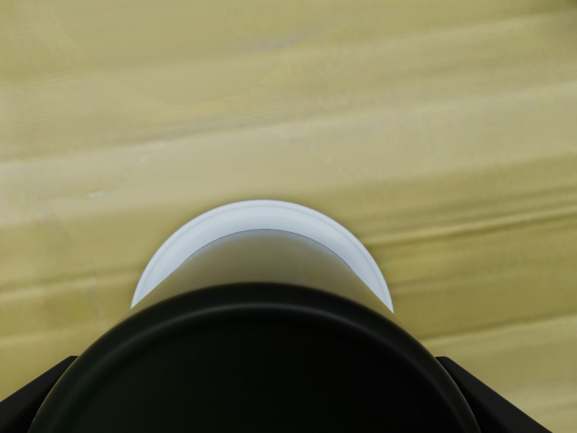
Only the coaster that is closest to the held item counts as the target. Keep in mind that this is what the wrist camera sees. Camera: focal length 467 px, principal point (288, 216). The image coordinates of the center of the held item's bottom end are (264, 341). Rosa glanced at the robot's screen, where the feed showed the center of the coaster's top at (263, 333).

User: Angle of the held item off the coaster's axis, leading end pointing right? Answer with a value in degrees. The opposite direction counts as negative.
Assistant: 0

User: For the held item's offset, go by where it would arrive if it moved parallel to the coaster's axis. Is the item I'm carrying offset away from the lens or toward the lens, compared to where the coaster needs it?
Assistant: It's offset away from the lens.

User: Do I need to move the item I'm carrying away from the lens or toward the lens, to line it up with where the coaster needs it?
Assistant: I need to move it toward the lens.

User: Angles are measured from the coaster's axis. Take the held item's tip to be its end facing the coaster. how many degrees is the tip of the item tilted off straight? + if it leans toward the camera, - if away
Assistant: +3°

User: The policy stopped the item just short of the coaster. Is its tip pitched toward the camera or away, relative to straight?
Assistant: Its tip is pitched toward the camera.

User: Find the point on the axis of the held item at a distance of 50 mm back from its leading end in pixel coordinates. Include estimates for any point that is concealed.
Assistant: (261, 406)

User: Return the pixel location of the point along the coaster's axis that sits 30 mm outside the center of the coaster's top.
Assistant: (261, 359)

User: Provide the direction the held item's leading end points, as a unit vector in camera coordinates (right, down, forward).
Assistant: [-0.04, -0.06, 1.00]

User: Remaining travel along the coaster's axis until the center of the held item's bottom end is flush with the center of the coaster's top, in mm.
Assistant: Unclear from nearly end-on: about 1 to 20 mm. A look from the side would help.

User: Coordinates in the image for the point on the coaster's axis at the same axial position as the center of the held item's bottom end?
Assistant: (262, 336)

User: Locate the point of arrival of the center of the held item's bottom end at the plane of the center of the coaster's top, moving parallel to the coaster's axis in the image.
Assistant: (264, 338)

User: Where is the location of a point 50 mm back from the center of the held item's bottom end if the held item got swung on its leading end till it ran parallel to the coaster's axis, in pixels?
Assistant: (262, 396)

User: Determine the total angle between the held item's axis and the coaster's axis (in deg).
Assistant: 3°
